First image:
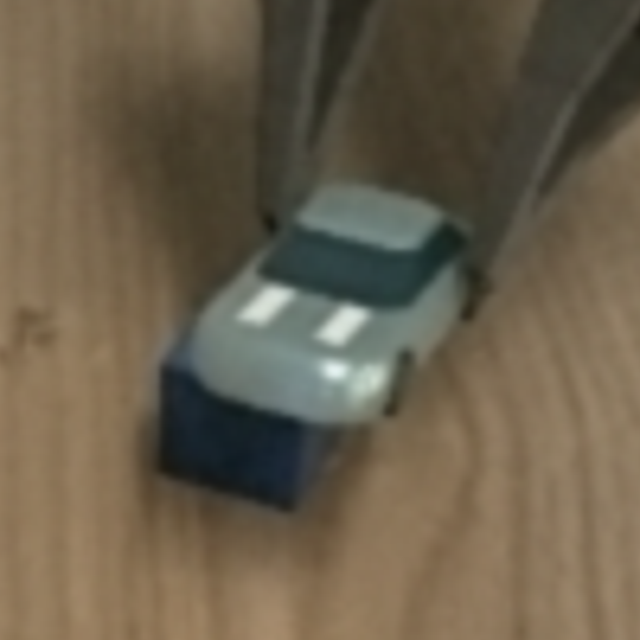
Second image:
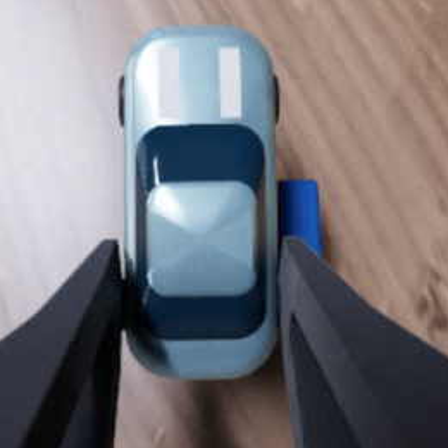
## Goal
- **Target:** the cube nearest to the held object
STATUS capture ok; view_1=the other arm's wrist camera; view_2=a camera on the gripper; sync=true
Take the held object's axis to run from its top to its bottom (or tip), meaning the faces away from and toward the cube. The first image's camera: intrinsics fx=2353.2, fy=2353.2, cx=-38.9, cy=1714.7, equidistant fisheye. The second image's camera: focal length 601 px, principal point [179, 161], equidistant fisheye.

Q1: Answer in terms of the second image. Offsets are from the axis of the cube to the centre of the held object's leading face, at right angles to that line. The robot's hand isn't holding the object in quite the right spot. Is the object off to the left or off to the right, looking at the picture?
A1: It's off to the left.

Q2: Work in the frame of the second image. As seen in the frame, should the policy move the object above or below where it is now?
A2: Below

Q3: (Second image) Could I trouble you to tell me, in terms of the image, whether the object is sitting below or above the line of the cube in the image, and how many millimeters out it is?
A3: Above, 5 mm

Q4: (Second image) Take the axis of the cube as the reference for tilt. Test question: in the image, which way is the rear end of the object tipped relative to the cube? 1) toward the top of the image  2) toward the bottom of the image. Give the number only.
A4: 2

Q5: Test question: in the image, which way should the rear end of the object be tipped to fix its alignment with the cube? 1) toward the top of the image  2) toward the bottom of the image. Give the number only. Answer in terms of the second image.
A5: 1

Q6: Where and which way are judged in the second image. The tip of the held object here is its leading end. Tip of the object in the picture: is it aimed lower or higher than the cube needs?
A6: higher
